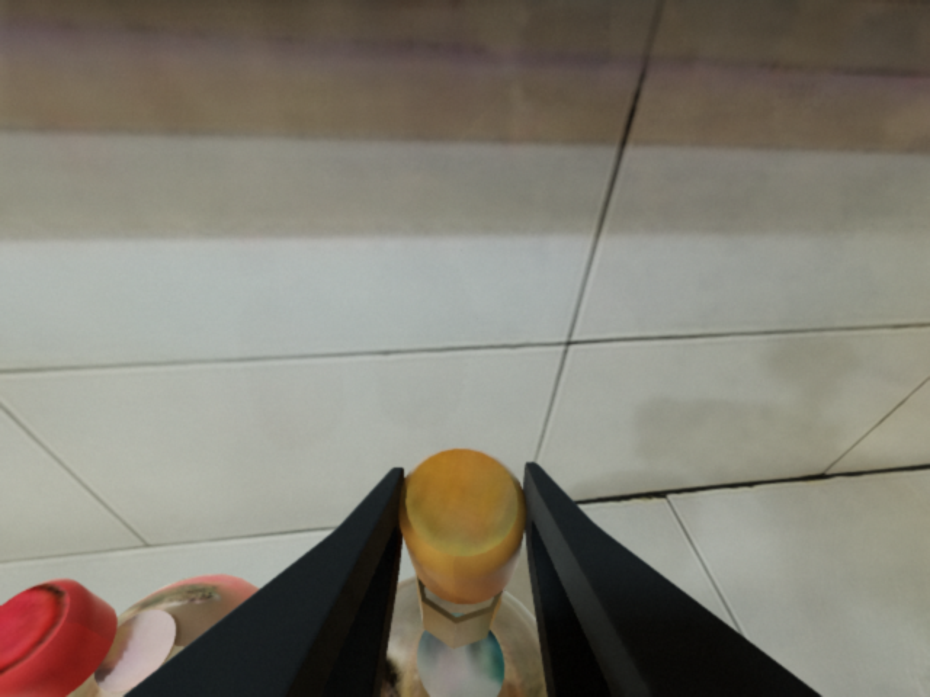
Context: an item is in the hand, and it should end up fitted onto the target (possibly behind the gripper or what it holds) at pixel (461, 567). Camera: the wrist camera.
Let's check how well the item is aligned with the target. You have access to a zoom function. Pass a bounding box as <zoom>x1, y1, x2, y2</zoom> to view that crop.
<zoom>320, 420, 590, 690</zoom>
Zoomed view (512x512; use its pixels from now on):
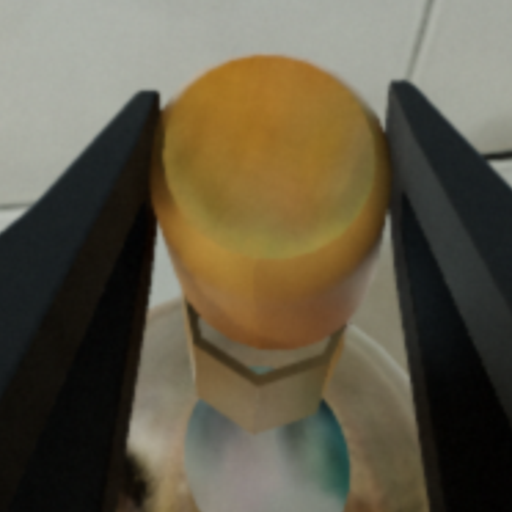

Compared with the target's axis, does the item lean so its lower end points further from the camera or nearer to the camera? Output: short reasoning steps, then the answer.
If it were straight, the item would be seen about 24° from end-on
It's seen about 21° from end-on
Its rear end leans 24 - 21 = 3° nearer to the camera, so its lower end points further from the camera
Answer: further

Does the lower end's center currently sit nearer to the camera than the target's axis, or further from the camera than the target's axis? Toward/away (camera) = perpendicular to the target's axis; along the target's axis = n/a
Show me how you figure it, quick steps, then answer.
Lower end at (274, 230), target at (269, 280)
Gap along the axis ≈ 3.3 mm
Pushed straight on, it lands at (273, 239)
Its miss has a component of 41.1 px further from the camera
Scale that way ≈ 6.5 px/mm
Offset = 41.1 / 6.5 = 6.3 mm
Answer: further

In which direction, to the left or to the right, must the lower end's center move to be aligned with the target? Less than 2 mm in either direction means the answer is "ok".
ok
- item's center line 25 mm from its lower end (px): (280, 159)
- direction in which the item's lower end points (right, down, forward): [-0.03, 0.72, 0.69]
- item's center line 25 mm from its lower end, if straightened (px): (282, 150)
